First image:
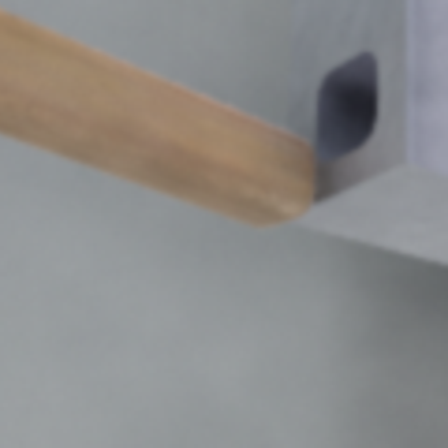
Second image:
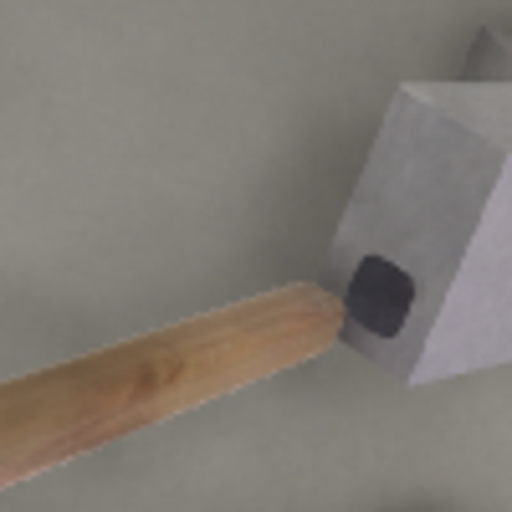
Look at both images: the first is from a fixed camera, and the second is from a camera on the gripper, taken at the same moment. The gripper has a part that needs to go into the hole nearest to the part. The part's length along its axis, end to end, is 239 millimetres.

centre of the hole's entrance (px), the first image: x=346, y=106
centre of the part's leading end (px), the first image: x=292, y=188
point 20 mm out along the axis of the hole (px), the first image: x=140, y=40
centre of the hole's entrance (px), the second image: x=379, y=296
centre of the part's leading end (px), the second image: x=318, y=314
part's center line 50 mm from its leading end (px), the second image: x=83, y=403
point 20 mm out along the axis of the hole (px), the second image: x=278, y=313
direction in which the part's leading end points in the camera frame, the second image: [0.27, -0.06, 0.96]
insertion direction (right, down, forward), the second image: [0.41, 0.00, 0.91]
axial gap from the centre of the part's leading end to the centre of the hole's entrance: 1.1 mm
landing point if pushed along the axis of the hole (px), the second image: x=323, y=313
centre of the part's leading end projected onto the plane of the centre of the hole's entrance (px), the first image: x=302, y=191
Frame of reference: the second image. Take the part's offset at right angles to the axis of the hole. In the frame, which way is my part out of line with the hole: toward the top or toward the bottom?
bottom
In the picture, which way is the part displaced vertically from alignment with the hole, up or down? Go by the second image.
Down
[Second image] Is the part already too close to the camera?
No
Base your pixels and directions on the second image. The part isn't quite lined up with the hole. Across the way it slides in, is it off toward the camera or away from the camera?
away
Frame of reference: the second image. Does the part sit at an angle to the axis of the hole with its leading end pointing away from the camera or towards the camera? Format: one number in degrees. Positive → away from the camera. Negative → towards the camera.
8
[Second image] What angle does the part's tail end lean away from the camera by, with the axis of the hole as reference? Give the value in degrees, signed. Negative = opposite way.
-8
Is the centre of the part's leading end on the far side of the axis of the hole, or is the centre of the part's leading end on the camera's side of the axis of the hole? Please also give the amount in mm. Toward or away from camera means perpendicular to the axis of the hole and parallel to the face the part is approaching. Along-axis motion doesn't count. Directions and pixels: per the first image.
far side, 2.8 mm
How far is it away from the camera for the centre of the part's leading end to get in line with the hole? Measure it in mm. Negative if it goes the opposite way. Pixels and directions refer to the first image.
-2.8
